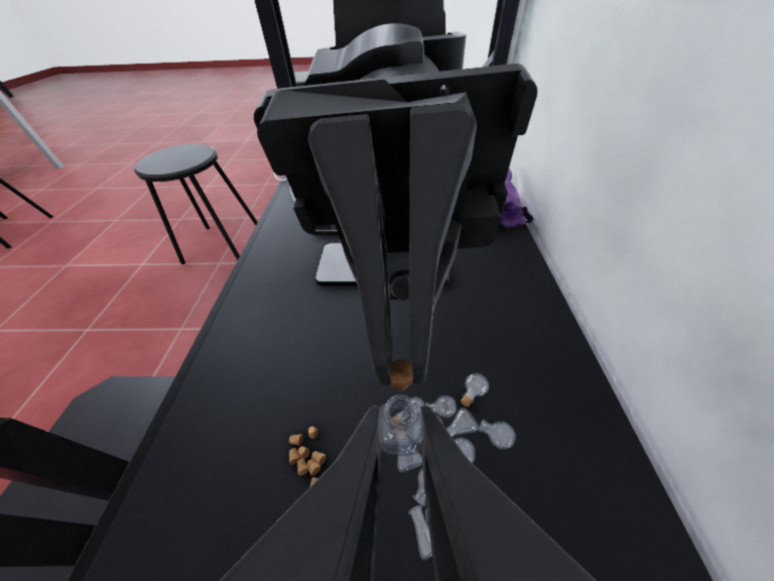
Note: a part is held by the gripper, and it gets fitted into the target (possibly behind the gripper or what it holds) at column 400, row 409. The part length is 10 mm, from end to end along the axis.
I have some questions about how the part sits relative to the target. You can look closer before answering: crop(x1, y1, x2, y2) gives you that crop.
crop(350, 340, 460, 450)
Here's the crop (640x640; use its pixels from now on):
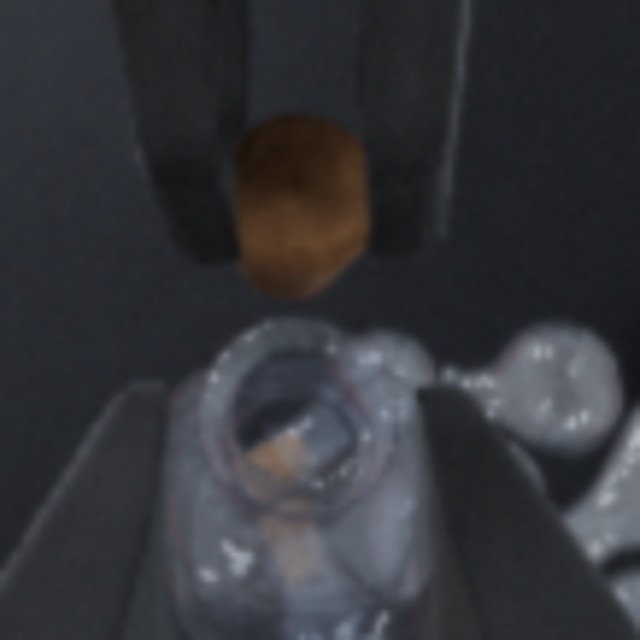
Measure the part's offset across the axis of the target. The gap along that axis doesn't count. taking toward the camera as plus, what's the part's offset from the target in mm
-6.5 mm
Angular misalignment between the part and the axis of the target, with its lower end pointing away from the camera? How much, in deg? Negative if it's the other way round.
+4
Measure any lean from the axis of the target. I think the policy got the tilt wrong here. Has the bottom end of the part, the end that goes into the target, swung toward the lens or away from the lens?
away
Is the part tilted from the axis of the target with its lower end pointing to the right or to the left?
left
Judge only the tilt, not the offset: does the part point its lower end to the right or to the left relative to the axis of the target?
left
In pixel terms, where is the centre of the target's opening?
(297, 407)
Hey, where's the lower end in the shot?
(284, 253)
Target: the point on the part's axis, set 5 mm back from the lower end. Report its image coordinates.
(295, 217)
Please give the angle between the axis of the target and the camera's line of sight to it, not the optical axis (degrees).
21 deg
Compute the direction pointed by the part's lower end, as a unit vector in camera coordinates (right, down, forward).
[-0.09, 0.61, 0.79]
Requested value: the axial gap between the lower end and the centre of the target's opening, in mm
4.0 mm
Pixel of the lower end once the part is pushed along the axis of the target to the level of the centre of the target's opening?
(284, 286)
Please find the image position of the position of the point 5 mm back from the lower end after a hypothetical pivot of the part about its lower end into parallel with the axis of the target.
(283, 210)
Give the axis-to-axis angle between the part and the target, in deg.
8 deg
